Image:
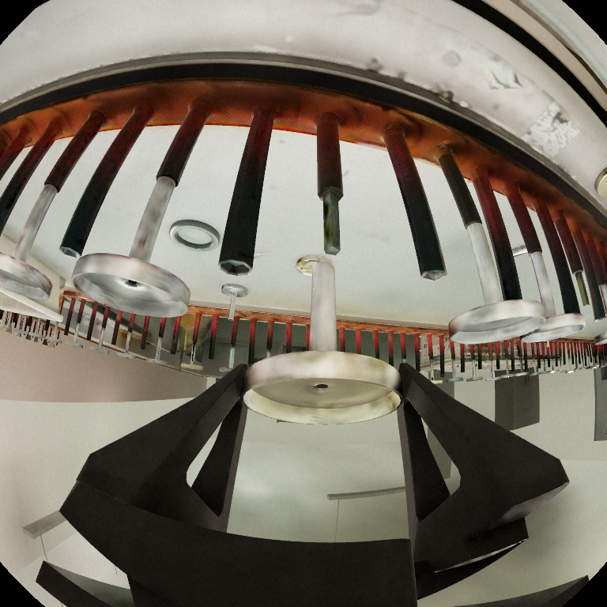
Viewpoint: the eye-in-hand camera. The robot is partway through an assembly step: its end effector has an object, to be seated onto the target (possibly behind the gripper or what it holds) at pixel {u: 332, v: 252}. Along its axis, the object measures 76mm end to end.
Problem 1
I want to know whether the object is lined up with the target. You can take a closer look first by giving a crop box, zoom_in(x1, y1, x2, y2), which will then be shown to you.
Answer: zoom_in(280, 230, 390, 340)
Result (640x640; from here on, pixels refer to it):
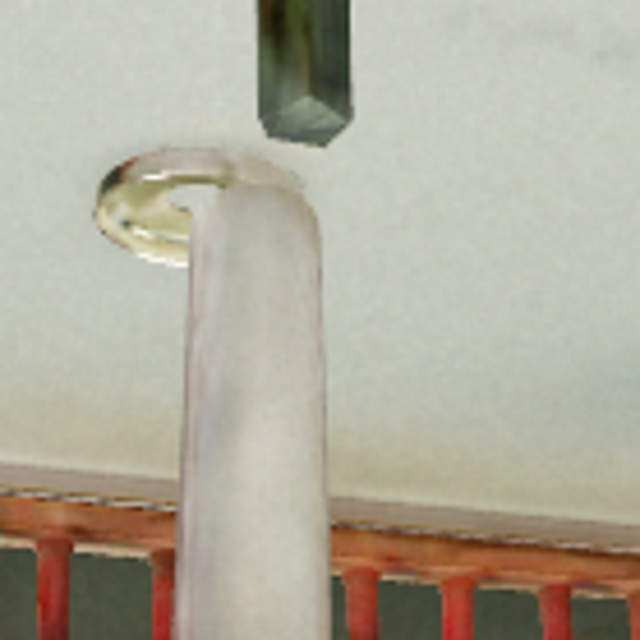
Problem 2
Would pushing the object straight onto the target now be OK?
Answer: No. Swing the object's rear end 19° away from the viewer, pivoting on its leading end. Shift the object 4.5 mm to the right and 6.5 mm toward the viewer. Then slide it straight on.
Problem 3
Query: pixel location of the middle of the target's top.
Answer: (304, 128)
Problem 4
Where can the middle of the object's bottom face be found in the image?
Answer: (254, 230)
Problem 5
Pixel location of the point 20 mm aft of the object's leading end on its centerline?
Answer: (254, 394)
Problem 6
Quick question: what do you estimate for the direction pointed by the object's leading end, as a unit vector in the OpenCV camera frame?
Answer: [0.05, -0.79, 0.61]
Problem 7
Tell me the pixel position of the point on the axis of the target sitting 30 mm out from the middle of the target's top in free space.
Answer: (299, 435)
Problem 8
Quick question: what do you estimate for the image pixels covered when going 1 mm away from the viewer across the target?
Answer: 5.3
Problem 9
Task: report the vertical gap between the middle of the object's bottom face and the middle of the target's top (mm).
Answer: 7.5
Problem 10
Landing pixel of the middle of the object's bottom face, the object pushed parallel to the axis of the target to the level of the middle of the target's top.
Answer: (256, 161)
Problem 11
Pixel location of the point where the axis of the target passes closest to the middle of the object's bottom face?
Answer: (304, 200)
